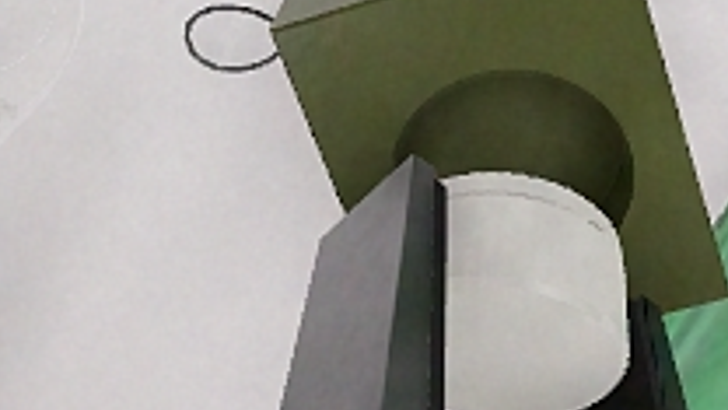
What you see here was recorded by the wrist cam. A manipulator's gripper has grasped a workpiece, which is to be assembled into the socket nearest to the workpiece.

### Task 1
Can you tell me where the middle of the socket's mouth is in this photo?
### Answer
(511, 180)
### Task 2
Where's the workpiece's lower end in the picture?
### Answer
(502, 249)
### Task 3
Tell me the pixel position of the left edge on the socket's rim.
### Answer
(389, 188)
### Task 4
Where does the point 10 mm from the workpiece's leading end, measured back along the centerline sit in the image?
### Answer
(499, 305)
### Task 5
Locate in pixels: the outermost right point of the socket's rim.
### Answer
(634, 172)
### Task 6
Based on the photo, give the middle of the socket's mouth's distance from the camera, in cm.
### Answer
16.4 cm
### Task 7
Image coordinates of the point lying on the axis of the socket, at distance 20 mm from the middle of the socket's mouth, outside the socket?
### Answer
(518, 254)
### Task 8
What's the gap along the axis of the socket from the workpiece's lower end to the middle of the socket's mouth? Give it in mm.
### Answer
10.3 mm
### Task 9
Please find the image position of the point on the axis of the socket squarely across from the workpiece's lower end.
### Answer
(514, 216)
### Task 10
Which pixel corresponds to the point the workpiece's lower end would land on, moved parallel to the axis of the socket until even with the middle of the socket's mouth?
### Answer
(499, 211)
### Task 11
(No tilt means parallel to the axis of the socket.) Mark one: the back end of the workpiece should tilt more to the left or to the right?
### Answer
right
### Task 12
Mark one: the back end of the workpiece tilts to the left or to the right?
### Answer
left
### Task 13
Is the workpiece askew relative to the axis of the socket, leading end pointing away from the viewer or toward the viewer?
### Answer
Toward
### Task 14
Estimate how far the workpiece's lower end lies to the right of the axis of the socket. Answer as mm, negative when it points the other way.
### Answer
-2.5
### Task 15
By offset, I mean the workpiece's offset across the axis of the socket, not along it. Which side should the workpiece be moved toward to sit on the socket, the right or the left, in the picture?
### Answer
right
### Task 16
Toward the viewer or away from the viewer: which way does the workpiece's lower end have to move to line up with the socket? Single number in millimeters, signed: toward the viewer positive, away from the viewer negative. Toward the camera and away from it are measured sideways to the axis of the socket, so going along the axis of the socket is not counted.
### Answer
6.0
